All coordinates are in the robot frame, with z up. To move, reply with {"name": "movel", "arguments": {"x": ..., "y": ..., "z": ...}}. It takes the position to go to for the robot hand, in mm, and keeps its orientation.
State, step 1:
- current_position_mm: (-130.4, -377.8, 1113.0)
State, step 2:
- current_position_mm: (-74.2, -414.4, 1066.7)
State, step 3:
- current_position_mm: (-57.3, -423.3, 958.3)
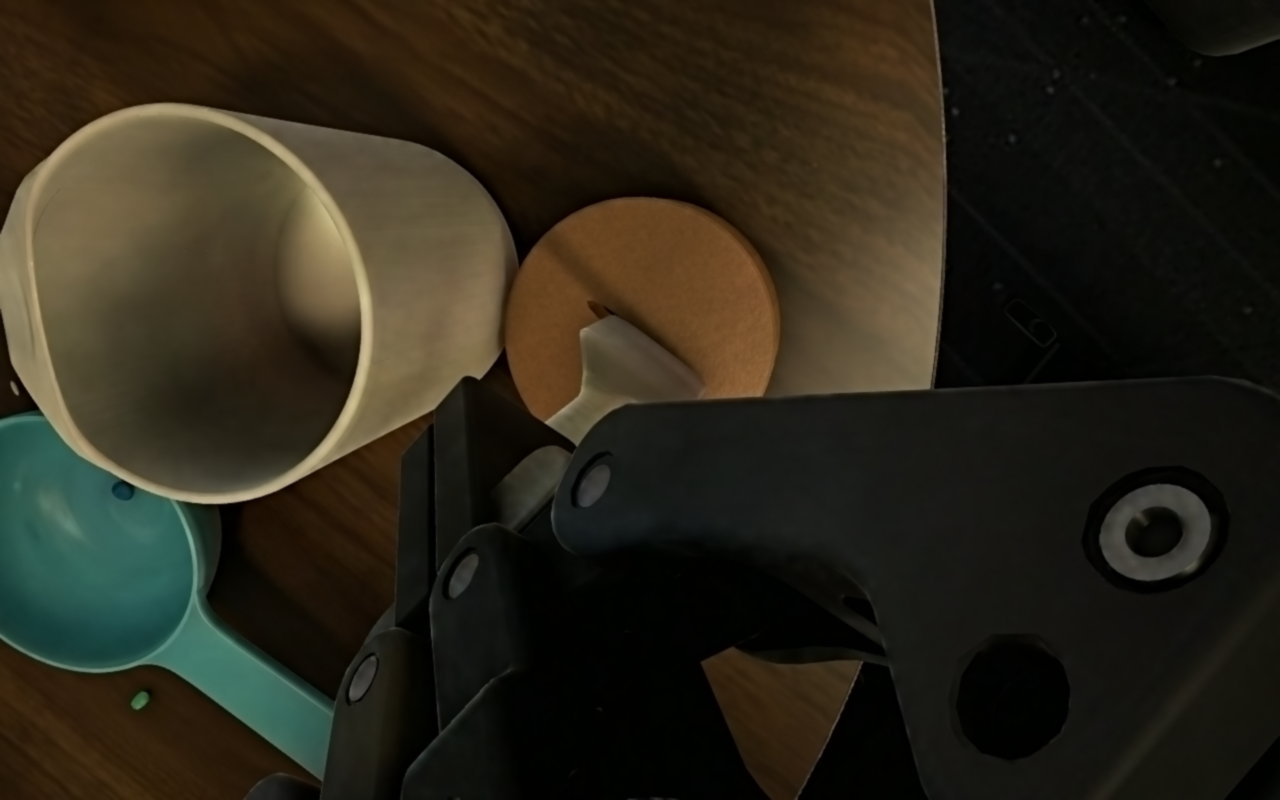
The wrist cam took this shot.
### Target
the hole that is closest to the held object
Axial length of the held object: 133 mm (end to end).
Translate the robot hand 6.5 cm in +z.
{"name": "movel", "arguments": {"x": -57.3, "y": -423.3, "z": 1023.3}}
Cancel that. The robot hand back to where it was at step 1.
{"name": "movel", "arguments": {"x": -130.4, "y": -377.8, "z": 1113.0}}
